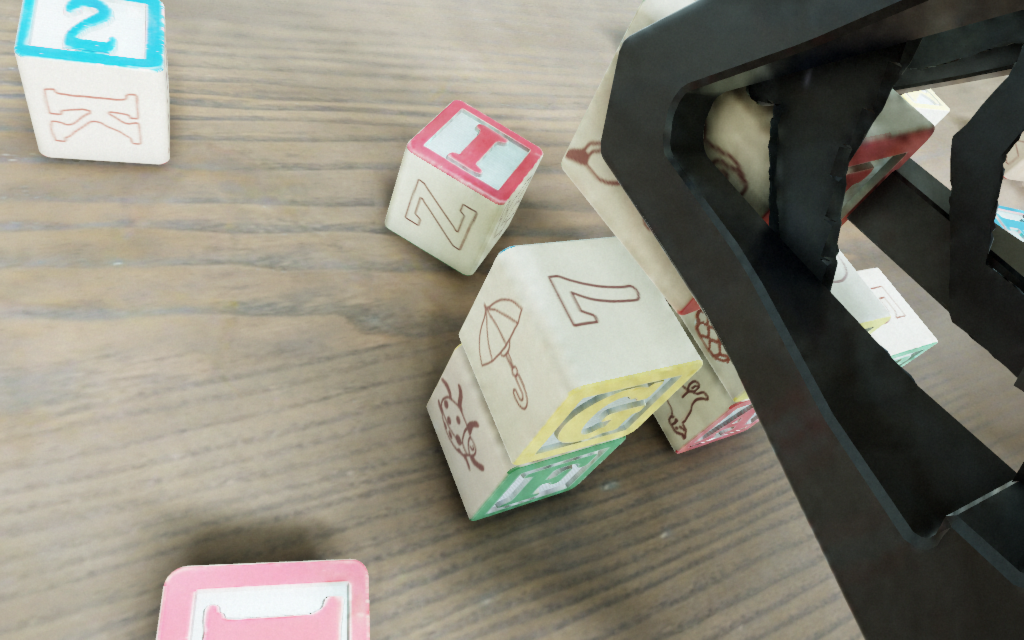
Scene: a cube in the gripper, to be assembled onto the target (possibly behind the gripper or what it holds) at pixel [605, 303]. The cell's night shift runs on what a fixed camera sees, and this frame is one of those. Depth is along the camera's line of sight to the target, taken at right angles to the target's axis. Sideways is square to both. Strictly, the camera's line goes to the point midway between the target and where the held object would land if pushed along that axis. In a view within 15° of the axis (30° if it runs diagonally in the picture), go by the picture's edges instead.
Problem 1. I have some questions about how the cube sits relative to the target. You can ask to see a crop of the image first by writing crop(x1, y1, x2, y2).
crop(410, 0, 830, 420)
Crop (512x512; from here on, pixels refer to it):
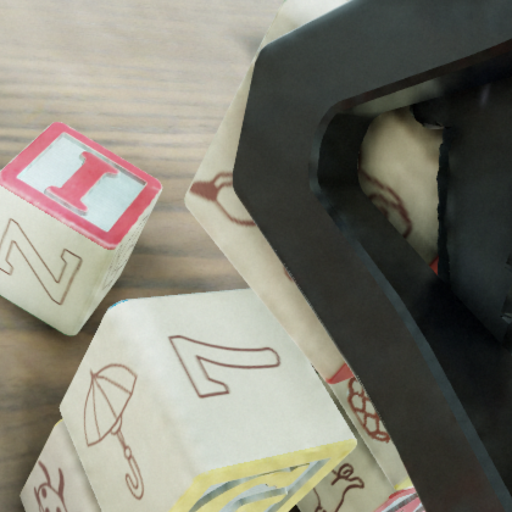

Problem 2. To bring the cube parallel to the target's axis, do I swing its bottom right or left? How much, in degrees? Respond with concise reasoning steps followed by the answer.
Bottom at (326, 272)
20 mm back along its center line: (418, 147)
If it were straight, that would be at (420, 149)
The difference has a component of 2.9 px left
At about 9.1 px/mm, that's 2.9 / 9.1 = 0.3 mm
Its tail end leans asin(0.3 / 20) = 1° that way, so its bottom points right
So: left, 1°

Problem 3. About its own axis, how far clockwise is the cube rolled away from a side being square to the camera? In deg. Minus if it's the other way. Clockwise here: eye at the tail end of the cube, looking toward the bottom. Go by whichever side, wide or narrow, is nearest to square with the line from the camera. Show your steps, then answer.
Across its bottom, its midline runs from (259, 194) to (401, 360)
Square to the camera, that would run from (231, 207) to (424, 340)
So it's rolled about 25° clockwise
So: 25

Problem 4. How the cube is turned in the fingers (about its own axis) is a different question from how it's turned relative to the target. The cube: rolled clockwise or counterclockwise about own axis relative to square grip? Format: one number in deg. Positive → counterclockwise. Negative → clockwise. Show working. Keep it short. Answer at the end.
Across its bottom, its midline runs from (259, 194) to (401, 360)
Square in the fingers, that would run from (269, 192) to (390, 363)
So it's rolled about 8° counterclockwise
So: 8

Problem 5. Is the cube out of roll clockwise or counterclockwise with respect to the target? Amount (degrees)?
counterclockwise, 9°

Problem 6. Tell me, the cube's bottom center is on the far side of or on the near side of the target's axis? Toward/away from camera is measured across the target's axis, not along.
far side

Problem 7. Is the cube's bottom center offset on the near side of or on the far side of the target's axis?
far side
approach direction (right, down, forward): [-0.34, 0.57, 0.75]
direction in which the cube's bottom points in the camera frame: [-0.33, 0.59, 0.74]
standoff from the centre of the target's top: 21.1 mm
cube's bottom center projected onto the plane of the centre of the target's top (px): (251, 369)
